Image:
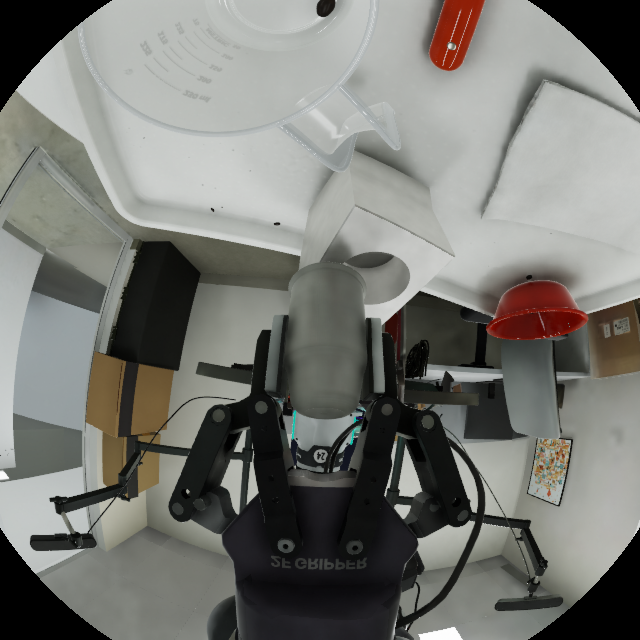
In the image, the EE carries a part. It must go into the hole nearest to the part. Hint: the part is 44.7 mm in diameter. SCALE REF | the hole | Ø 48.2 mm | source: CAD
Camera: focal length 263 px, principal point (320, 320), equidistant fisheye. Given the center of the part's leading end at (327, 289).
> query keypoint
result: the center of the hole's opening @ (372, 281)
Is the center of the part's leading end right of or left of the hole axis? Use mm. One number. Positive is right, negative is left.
-27
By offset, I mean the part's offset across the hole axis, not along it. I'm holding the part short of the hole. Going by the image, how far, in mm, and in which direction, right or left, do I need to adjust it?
27 mm, right
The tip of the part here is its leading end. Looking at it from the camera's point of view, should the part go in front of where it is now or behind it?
behind
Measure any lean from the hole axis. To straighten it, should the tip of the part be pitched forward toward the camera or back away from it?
The tip should be pitched forward toward the camera.
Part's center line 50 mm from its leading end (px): (325, 367)
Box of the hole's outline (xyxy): [334, 251, 409, 304]
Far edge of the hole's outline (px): (371, 304)
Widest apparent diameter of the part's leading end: 76 px
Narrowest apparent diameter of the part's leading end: 53 px
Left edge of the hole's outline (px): (334, 282)
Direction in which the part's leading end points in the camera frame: [0.03, -0.80, 0.60]
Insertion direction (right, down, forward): [0.04, -0.82, 0.58]
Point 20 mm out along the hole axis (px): (375, 305)
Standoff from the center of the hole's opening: 13 mm
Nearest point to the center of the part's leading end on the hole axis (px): (374, 297)
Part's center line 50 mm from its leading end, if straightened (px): (325, 369)
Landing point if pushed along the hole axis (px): (327, 272)
